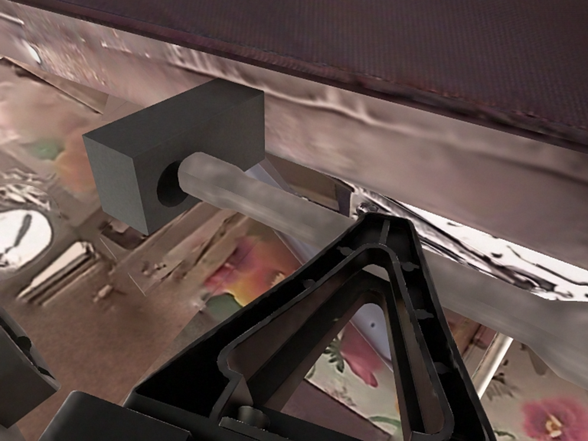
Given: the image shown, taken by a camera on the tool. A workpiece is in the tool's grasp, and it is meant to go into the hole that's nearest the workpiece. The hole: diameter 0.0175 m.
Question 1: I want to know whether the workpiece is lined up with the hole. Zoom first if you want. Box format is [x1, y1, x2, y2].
[80, 50, 320, 290]
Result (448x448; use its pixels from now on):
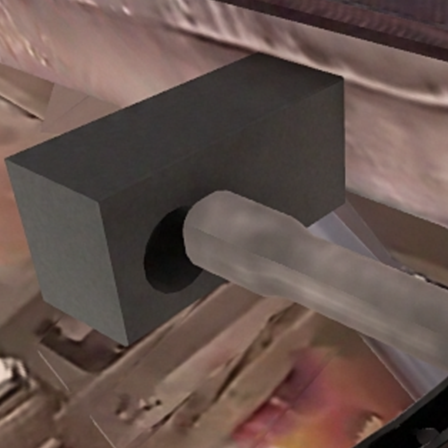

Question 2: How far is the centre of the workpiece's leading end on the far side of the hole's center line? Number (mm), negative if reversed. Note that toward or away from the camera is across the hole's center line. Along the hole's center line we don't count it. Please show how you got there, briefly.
Leading end at x=202, y=224, hole at x=180, y=250
Gap along the axis ≈ 4.4 mm
Pushed straight in, it lands at x=185, y=216
Its miss has a component of 8.6 px to the near side
Scale that way ≈ 3.61 px/mm
Offset = 8.6 / 3.61 = 2.4 mm
So: -2.4

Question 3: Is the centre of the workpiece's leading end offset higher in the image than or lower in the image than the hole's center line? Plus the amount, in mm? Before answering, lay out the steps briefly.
Leading end at x=202, y=224, hole at x=180, y=250
Gap along the axis ≈ 4.4 mm
Pushed straight in, it lands at x=185, y=216
Its miss has a component of 32.7 px toward the top of the picture
Scale that way ≈ 5.32 px/mm
Offset = 32.7 / 5.32 = 6.1 mm
So: Higher, 6.1 mm

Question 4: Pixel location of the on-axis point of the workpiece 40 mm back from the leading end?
x=379, y=301

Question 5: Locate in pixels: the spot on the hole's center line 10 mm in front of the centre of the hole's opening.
x=218, y=268

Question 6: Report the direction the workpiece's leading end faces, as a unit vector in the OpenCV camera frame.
[-0.82, -0.36, 0.43]

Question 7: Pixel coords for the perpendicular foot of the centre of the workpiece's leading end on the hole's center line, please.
x=196, y=257
